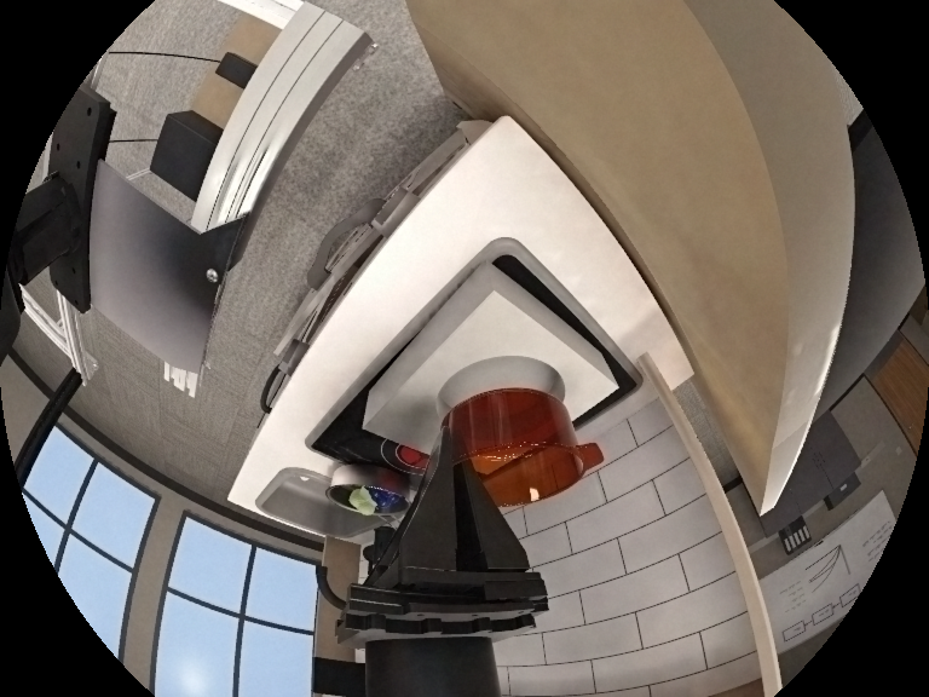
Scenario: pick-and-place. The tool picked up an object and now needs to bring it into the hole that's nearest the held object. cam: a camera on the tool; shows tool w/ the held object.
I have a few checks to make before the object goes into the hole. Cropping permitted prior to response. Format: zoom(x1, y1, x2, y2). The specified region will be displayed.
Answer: zoom(390, 280, 600, 490)
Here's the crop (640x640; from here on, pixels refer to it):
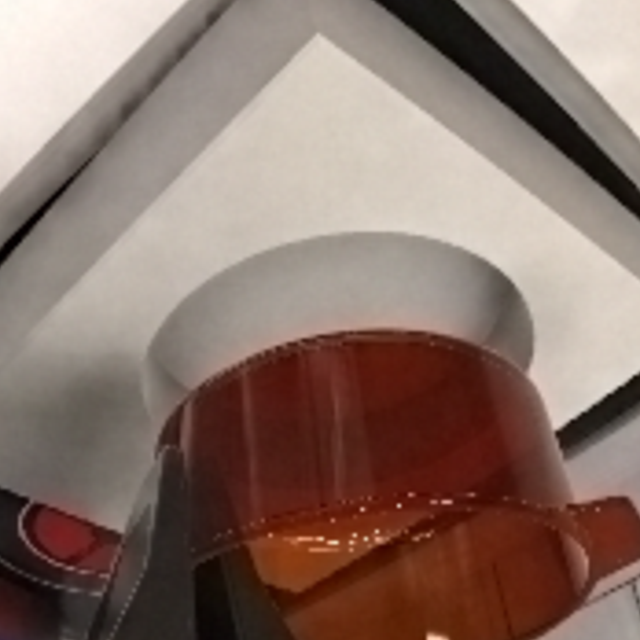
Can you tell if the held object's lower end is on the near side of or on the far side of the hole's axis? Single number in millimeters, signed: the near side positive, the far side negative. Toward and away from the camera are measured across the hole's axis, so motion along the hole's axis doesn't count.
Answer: -7
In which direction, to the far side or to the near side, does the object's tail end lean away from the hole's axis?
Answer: far side
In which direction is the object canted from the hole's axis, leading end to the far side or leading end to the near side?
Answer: near side
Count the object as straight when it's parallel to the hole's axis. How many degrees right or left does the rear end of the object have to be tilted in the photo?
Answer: 2° right.
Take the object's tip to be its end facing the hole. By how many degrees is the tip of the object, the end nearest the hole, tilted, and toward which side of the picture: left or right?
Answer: 2° to the right
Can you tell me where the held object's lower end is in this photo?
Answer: [351, 446]
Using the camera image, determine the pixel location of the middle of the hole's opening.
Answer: [342, 380]
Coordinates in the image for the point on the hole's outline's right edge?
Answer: [534, 343]
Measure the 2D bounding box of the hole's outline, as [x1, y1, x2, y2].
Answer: [142, 232, 533, 490]
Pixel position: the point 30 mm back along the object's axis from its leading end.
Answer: [367, 577]
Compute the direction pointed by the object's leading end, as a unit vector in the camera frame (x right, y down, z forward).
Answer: [-0.03, -0.68, 0.73]
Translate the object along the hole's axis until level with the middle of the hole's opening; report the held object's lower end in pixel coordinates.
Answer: [343, 399]
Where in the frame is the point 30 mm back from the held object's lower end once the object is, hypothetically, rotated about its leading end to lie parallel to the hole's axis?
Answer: [372, 574]
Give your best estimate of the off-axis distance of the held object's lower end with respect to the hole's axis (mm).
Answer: 7 mm
